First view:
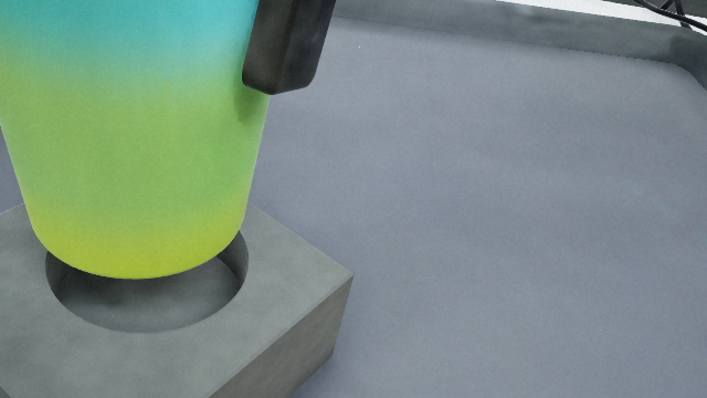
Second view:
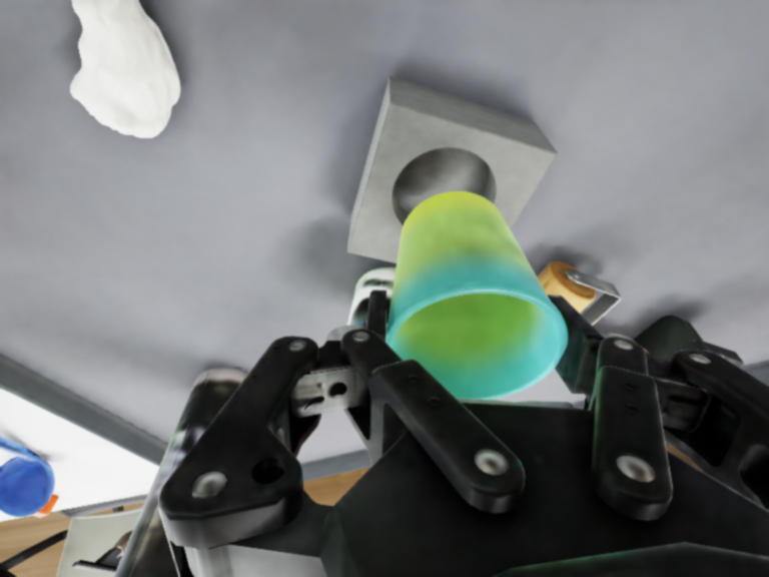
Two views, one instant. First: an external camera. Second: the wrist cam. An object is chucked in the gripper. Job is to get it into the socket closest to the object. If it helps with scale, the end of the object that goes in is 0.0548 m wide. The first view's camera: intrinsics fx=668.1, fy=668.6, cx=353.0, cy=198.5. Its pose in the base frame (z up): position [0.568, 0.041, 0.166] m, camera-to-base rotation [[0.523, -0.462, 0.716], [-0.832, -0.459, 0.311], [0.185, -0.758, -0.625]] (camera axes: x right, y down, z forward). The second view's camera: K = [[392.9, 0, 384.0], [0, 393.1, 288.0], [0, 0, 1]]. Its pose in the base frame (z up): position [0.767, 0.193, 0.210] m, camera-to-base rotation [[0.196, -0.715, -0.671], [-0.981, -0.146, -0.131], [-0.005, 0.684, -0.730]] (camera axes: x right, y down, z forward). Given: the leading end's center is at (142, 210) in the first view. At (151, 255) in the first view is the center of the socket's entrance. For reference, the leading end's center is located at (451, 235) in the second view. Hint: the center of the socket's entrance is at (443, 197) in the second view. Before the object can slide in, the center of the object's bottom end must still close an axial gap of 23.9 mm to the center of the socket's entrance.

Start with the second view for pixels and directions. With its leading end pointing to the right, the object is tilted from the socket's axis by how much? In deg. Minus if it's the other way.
1
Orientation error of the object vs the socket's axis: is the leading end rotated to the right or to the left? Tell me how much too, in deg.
1 degree right
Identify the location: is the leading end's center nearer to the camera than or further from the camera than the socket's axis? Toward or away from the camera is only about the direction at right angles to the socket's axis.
Further
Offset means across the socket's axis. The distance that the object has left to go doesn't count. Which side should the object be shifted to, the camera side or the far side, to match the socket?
The camera side, 7.7 mm.
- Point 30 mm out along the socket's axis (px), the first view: (150, 173)
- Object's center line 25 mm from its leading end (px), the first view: (139, 128)
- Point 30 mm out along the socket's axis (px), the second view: (450, 230)
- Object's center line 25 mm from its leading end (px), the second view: (457, 266)
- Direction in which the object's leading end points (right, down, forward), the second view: [0.03, -0.68, 0.73]
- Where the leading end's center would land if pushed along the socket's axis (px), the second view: (446, 209)
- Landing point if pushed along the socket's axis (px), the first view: (143, 274)
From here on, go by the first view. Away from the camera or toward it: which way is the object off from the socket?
toward
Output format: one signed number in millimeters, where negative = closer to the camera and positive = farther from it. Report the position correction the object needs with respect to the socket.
7.4
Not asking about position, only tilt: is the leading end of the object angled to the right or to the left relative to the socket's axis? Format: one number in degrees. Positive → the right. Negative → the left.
1
